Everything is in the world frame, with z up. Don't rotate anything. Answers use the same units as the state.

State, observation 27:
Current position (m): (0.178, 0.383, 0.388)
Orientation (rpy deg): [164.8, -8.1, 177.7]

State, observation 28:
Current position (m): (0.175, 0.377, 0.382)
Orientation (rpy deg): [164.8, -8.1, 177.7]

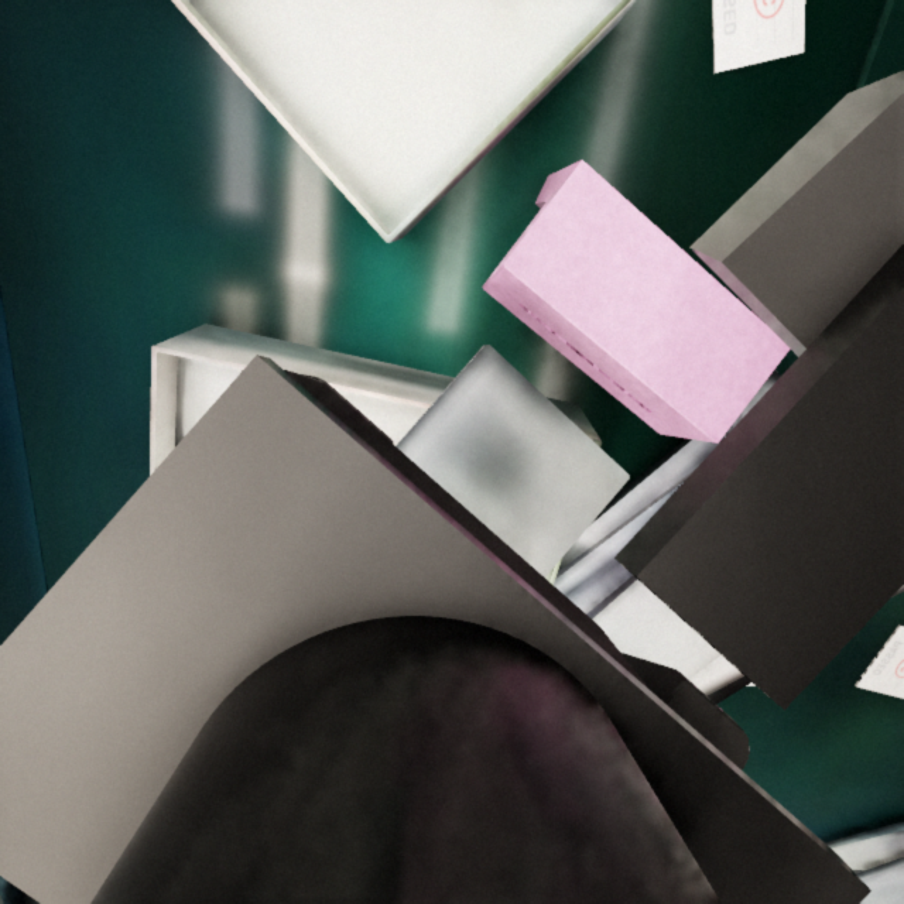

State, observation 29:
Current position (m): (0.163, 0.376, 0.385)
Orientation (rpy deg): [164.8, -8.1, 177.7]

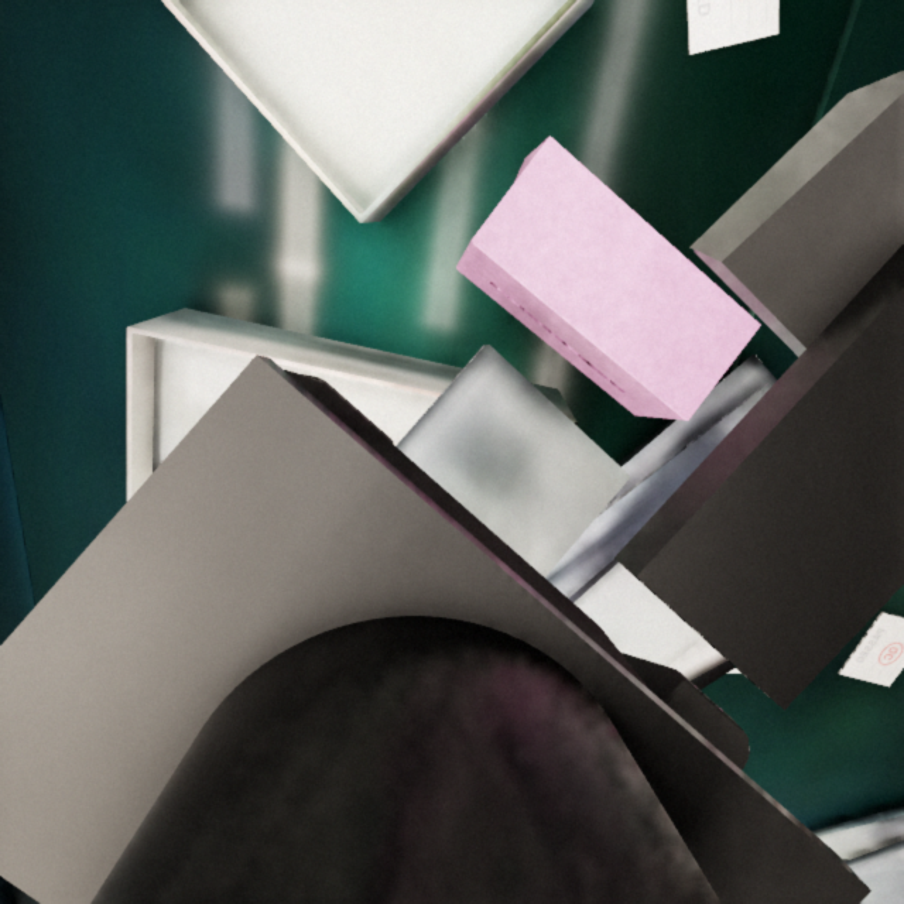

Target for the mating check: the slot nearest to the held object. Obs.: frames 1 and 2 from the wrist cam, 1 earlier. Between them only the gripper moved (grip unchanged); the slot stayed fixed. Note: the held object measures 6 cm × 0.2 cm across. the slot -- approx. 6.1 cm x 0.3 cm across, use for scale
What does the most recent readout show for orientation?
[164.8, -8.1, 177.7]

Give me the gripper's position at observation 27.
(0.178, 0.383, 0.388)
